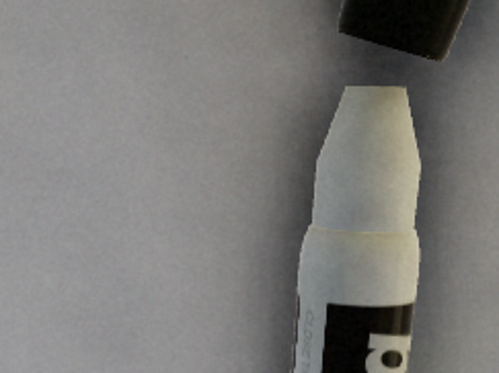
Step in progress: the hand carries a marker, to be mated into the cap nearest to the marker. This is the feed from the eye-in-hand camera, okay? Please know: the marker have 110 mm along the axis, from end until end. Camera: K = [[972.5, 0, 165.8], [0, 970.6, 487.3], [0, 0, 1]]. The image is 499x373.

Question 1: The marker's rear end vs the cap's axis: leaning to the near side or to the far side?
near side

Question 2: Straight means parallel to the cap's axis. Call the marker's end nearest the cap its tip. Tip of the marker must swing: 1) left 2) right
2

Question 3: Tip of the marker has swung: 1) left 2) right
1
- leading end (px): (375, 87)
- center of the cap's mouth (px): (390, 44)
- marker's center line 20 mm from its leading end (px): (361, 236)
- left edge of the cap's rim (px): (337, 29)
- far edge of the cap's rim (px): (389, 45)
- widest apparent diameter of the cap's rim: 109 px
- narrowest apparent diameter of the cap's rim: 3 px
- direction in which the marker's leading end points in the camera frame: [0.03, -0.93, -0.36]
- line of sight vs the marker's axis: 88 degrees
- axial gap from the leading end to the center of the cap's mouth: 5.5 mm
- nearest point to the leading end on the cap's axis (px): (375, 87)
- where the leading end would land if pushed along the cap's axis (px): (390, 44)
